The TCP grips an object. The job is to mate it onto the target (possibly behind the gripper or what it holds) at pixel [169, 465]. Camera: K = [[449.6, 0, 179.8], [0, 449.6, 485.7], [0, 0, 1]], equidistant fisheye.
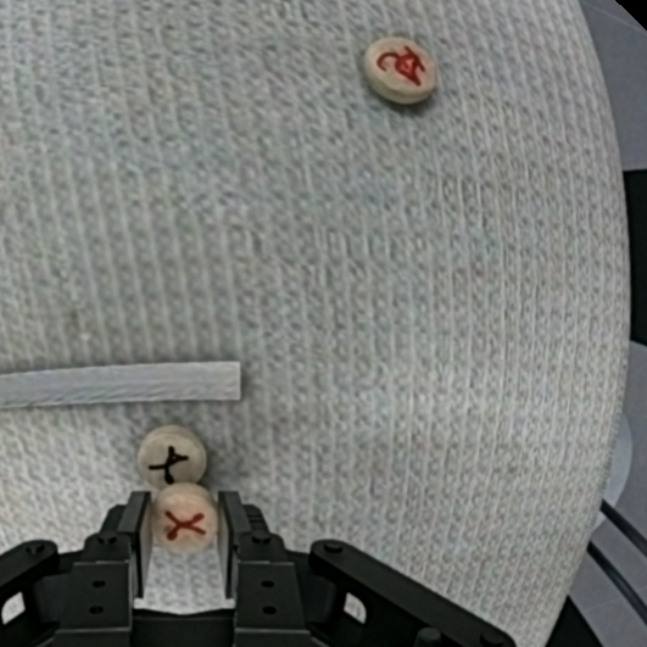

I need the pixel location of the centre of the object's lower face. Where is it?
(184, 511)
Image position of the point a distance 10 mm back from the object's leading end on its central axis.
(184, 523)
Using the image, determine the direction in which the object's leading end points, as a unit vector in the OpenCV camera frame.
[0.01, -0.39, 0.92]
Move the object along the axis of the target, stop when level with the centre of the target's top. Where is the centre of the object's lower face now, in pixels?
(186, 504)
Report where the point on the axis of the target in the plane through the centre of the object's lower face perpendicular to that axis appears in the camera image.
(167, 471)
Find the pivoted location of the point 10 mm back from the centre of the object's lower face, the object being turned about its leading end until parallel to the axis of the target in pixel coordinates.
(181, 525)
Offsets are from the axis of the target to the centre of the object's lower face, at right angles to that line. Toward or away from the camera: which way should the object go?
Toward the camera
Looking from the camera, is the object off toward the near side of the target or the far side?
Far side
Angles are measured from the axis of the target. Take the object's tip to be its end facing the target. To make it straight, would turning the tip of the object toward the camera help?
Yes
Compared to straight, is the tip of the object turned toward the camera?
No
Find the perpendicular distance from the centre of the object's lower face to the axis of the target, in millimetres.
17.0 mm
